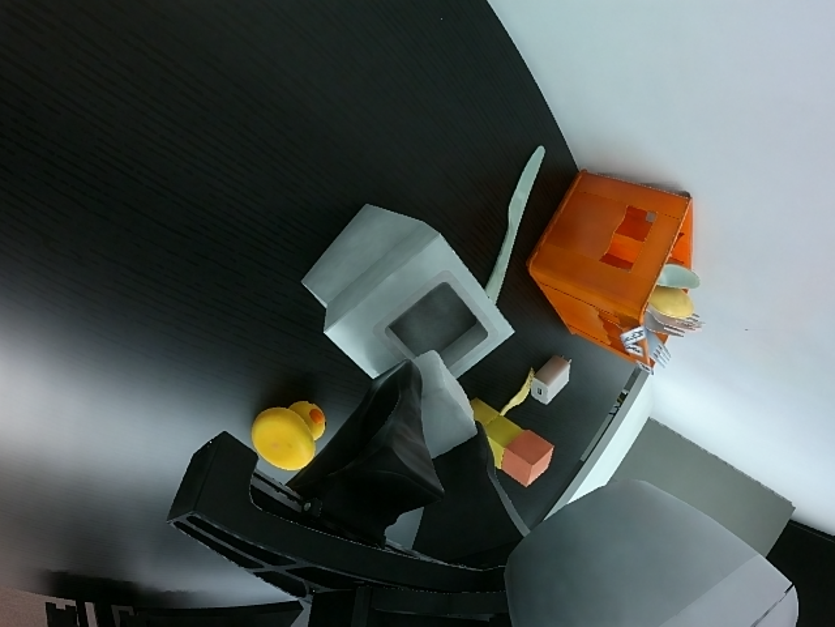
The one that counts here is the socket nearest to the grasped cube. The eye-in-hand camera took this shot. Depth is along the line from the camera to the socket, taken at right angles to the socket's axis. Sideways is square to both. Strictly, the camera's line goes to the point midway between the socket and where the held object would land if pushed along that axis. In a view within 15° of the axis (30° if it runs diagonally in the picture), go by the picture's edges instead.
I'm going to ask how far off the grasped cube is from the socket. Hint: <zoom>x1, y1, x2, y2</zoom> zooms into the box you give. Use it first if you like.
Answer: <zoom>280, 240, 600, 560</zoom>
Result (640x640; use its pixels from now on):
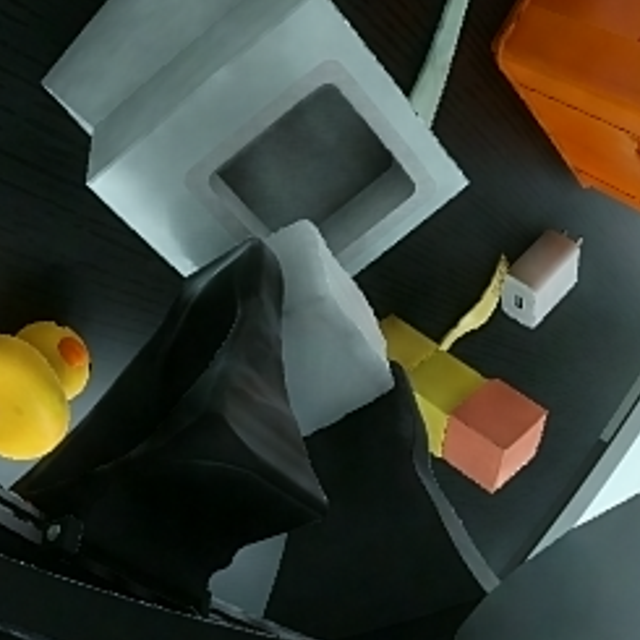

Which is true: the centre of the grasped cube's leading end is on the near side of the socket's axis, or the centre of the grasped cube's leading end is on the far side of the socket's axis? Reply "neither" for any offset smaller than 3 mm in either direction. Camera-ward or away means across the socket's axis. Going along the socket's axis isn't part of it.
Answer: Far side

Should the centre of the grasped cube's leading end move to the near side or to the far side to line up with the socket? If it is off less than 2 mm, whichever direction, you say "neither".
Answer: Near side

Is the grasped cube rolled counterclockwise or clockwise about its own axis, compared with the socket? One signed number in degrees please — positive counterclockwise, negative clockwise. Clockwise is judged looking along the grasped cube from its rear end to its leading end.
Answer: -7

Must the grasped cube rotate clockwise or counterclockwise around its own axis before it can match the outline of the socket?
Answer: Counterclockwise

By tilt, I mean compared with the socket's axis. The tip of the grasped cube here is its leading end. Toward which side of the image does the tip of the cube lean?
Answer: Right

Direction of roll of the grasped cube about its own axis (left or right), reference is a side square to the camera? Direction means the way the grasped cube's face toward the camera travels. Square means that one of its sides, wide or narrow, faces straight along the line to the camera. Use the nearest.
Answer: Left

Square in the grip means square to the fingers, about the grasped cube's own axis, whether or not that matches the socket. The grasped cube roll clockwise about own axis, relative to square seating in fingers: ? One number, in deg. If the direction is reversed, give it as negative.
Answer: 9
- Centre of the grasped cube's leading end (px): (280, 297)
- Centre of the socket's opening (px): (315, 185)
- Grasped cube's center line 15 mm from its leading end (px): (289, 339)
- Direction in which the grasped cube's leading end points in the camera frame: [-0.12, -0.42, 0.90]
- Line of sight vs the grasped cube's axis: 37°
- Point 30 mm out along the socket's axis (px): (351, 251)
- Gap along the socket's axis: 8.2 mm
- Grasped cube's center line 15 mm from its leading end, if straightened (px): (293, 336)
